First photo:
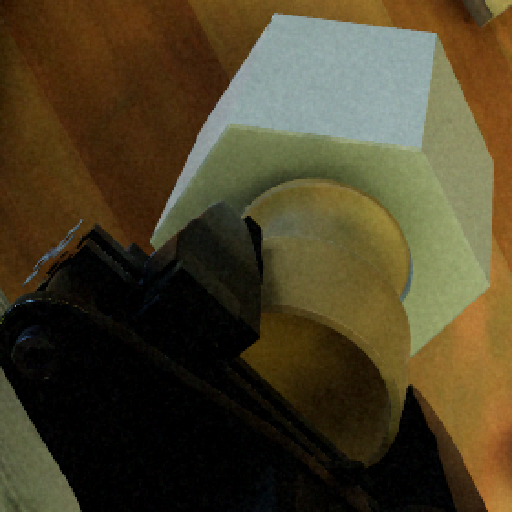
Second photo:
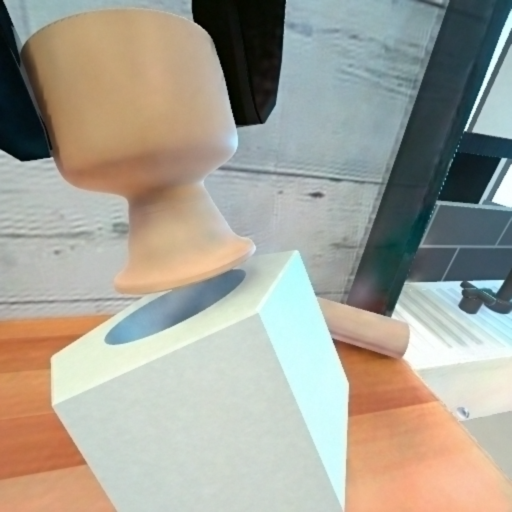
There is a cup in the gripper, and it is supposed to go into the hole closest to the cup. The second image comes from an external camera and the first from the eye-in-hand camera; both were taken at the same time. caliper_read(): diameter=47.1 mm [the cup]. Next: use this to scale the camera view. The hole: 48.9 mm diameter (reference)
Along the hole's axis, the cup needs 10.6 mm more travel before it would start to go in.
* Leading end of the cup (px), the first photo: (321, 259)
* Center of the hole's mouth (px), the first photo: (318, 265)
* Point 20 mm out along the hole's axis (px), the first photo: (305, 318)
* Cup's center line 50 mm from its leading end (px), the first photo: (284, 387)
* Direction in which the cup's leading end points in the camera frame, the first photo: [0.10, -0.56, 0.82]
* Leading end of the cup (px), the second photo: (188, 265)
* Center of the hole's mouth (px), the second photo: (179, 300)
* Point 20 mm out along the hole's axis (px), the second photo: (153, 246)
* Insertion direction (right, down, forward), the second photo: [0.37, 0.91, 0.18]
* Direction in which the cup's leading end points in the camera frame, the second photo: [0.22, 0.94, 0.25]
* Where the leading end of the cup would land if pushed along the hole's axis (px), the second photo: (202, 295)
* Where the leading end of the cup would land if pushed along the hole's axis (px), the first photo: (327, 231)

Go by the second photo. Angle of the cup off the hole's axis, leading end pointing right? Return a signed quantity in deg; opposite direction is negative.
-7.3

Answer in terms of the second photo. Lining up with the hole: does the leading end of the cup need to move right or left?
Left

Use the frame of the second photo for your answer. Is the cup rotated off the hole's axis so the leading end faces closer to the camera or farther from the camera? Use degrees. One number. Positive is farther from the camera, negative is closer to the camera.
6.3

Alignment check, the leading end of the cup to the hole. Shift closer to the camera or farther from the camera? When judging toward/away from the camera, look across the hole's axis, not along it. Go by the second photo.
Farther

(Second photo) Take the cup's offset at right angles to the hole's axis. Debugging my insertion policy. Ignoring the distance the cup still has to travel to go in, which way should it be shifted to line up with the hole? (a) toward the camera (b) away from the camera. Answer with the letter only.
b

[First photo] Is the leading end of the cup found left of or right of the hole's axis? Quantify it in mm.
Right, 0.3 mm
